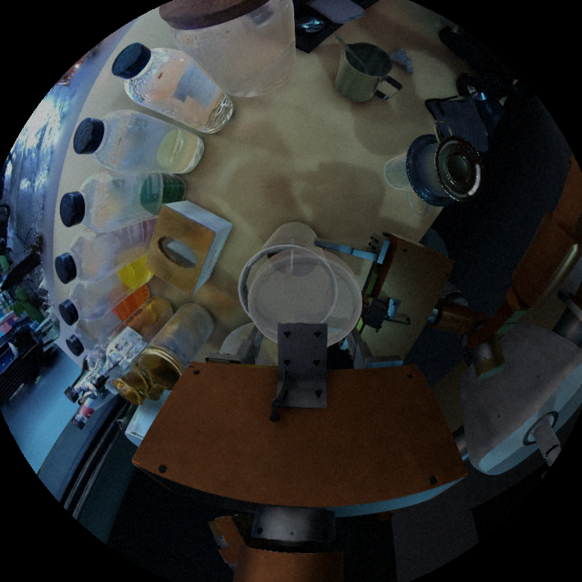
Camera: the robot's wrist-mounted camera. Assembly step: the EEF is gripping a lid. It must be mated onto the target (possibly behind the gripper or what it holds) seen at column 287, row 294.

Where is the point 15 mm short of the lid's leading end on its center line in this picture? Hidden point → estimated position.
x=304, y=308
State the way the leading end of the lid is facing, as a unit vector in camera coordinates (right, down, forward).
[0.08, -0.51, 0.86]
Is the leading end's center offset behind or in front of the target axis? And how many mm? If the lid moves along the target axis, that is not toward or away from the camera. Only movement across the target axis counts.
in front, 1.4 mm
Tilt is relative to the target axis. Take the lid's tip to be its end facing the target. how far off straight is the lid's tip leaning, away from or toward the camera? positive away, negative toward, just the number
-5°
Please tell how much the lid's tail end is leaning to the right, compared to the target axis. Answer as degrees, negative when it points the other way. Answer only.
-1
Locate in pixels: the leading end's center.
x=305, y=298
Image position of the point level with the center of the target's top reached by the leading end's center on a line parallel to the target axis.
x=305, y=294
